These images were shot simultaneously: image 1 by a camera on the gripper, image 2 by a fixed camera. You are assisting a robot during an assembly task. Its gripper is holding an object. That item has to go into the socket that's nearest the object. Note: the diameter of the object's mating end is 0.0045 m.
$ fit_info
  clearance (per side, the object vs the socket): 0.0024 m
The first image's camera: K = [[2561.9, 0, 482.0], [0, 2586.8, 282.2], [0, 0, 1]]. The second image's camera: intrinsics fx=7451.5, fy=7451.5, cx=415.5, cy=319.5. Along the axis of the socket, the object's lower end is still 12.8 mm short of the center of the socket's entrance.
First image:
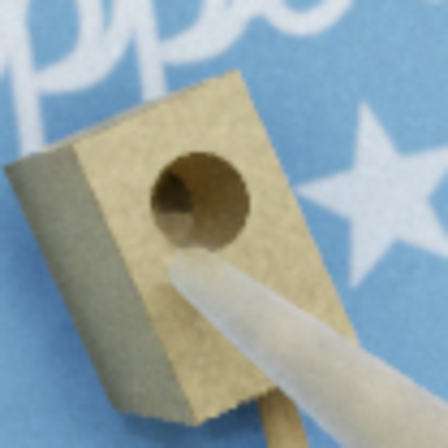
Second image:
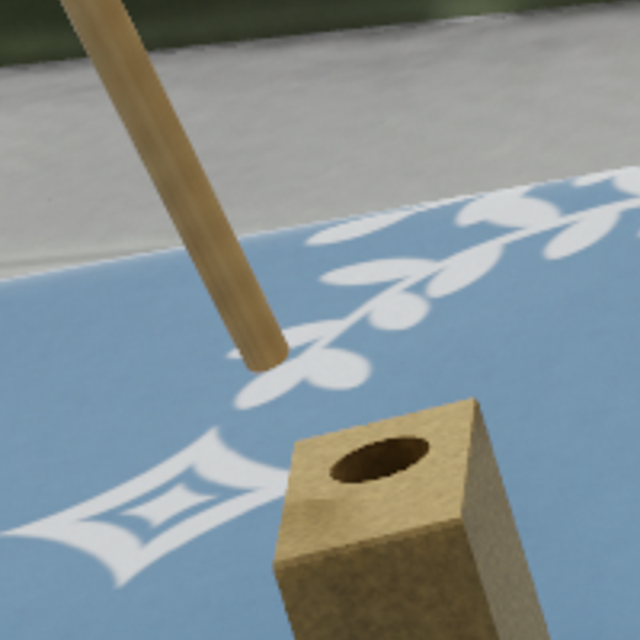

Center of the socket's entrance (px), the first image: (200, 202)
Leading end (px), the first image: (192, 270)
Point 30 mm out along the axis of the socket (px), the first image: (287, 188)
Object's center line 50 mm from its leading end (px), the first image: (290, 346)
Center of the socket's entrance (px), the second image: (379, 459)
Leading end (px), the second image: (270, 362)
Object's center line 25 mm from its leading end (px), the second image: (150, 120)
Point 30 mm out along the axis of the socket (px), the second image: (284, 150)
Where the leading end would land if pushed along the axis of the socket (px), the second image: (311, 493)
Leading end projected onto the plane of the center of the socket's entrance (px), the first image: (160, 272)

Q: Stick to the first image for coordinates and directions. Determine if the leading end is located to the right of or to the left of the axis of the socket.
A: Left

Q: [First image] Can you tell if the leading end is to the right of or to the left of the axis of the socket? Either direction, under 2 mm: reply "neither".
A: Left

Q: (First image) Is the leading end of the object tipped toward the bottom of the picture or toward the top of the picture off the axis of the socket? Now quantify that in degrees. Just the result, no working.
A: Up, 7 degrees

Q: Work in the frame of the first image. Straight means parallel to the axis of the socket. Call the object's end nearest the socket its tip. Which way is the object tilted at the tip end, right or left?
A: Right

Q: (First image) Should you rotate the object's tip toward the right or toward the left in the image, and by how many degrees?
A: Toward the left, 6°

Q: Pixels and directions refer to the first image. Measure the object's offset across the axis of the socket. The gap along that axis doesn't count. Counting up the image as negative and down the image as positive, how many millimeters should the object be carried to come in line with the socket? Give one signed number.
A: -6.3 mm

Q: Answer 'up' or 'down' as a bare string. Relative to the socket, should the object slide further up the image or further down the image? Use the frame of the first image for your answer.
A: up
